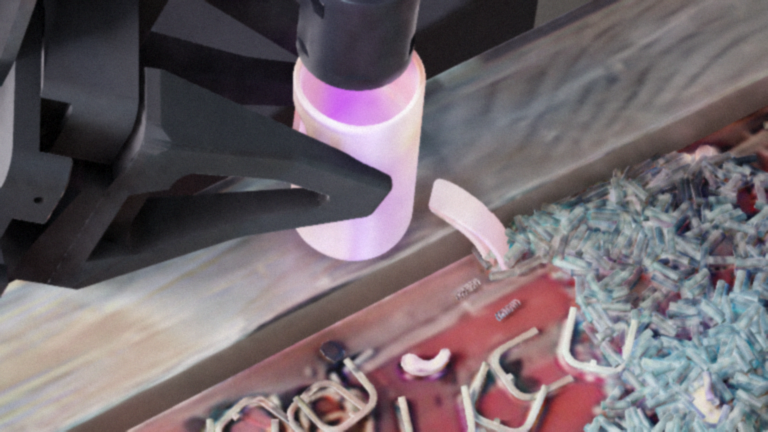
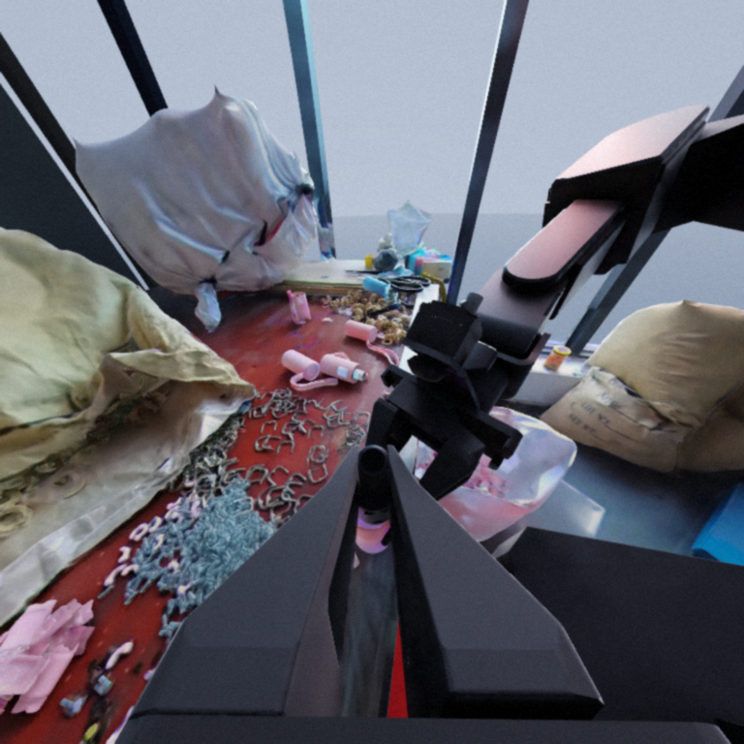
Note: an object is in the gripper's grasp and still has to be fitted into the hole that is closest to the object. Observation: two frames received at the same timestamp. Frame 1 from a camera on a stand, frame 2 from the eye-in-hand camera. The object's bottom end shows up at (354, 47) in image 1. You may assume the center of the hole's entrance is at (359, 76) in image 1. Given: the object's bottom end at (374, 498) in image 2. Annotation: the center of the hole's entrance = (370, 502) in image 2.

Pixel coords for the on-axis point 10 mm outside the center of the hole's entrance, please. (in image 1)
(361, 50)

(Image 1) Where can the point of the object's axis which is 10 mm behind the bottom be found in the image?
(357, 19)

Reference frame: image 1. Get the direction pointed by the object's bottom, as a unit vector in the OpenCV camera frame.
[-0.08, 0.58, 0.81]

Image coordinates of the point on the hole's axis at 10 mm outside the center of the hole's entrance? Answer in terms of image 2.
(370, 495)

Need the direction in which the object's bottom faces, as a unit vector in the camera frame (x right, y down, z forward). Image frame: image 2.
[0.02, 0.72, 0.70]

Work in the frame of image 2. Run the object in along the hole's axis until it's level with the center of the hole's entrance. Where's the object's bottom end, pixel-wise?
(374, 503)

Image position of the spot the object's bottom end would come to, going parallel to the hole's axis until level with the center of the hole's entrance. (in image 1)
(353, 68)

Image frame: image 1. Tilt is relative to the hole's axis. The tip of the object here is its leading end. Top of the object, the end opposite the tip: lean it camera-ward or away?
Camera-ward

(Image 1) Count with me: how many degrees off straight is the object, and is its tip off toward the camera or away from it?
3 degrees, toward the camera.

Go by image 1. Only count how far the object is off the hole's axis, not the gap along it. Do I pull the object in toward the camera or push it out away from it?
Pull it in toward the camera, 2.1 mm.
